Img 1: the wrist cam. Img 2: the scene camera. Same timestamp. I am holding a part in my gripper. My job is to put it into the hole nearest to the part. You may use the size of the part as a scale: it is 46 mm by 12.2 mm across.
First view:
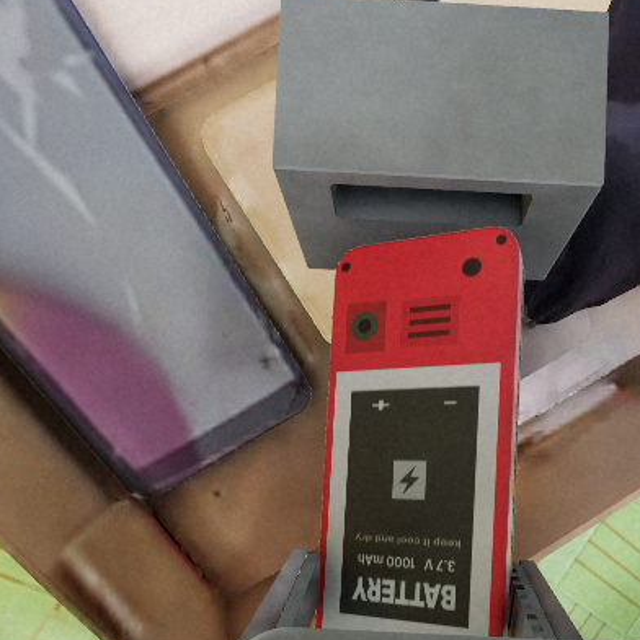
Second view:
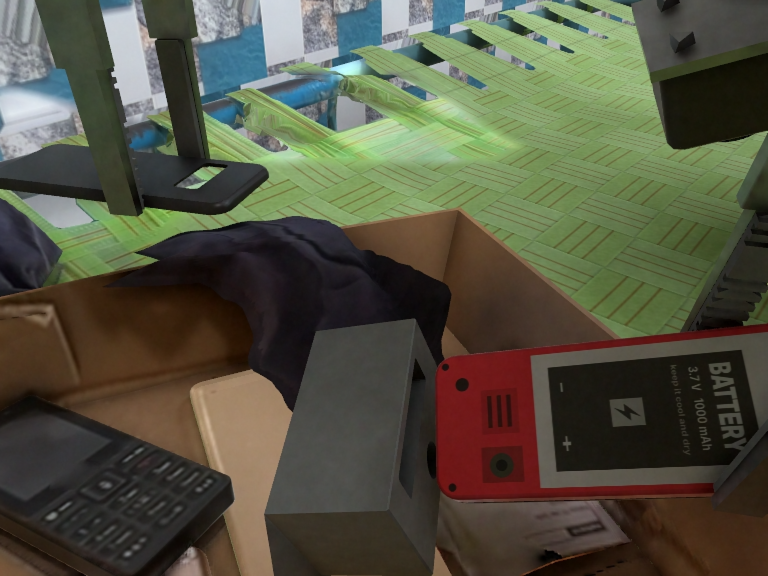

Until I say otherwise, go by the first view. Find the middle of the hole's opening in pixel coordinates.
(430, 206)
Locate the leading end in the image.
(428, 248)
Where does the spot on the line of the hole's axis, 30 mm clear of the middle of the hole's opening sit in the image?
(425, 329)
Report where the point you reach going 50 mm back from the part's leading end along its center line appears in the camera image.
(418, 447)
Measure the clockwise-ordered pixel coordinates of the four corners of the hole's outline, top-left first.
(329, 183), (534, 194), (520, 227), (335, 217)
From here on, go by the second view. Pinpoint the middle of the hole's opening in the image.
(413, 424)
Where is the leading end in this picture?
(440, 429)
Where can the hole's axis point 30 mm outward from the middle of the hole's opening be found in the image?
(504, 417)
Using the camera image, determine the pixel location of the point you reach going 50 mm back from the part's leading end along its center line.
(598, 418)
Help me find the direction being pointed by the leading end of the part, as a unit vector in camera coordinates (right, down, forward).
[-0.93, 0.14, 0.34]
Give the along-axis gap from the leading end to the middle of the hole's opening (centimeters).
0.78 cm
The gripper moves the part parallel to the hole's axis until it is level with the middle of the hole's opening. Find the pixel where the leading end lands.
(417, 430)
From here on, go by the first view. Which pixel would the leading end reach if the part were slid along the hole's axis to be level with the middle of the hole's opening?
(430, 217)
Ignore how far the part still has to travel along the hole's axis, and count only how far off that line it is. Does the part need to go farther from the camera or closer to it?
Closer to the camera, by 4.2 mm.
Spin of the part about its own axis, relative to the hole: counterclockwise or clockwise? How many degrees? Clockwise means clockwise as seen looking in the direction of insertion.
Counterclockwise, 21 degrees
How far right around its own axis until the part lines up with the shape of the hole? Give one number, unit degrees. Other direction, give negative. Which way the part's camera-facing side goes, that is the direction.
+21
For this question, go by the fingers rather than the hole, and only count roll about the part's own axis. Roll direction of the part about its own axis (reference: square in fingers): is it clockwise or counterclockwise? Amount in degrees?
Counterclockwise, 20 degrees
